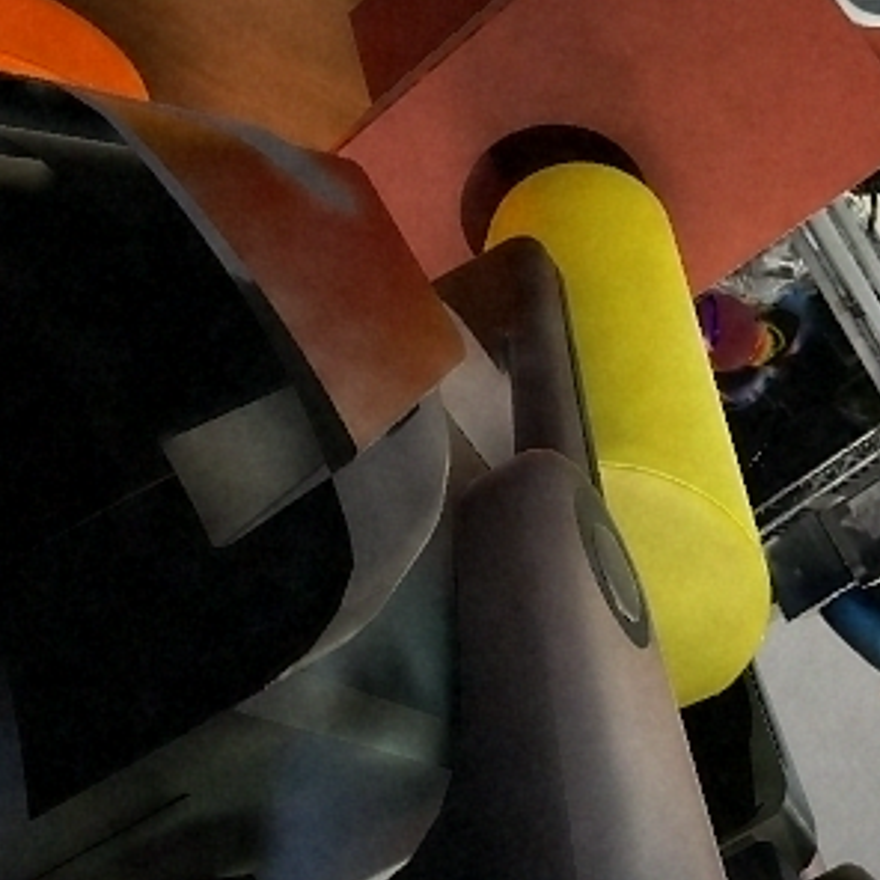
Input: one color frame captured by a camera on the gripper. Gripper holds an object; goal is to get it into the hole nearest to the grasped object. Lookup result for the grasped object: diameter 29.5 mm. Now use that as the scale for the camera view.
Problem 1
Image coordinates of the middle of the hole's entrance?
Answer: (556, 214)
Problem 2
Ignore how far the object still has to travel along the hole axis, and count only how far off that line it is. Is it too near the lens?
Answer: No
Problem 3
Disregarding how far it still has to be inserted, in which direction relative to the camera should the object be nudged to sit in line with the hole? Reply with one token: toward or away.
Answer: toward
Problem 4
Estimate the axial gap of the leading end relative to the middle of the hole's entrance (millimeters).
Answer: 3.0 mm
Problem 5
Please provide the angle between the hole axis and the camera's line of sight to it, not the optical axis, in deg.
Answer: 27°
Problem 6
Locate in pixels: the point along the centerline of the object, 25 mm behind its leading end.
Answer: (580, 343)
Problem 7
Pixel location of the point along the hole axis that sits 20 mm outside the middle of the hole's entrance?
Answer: (551, 282)
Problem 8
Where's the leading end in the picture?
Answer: (580, 247)
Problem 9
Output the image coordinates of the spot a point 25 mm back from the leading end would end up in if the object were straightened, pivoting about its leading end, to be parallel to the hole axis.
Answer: (581, 346)
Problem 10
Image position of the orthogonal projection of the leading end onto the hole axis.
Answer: (555, 223)
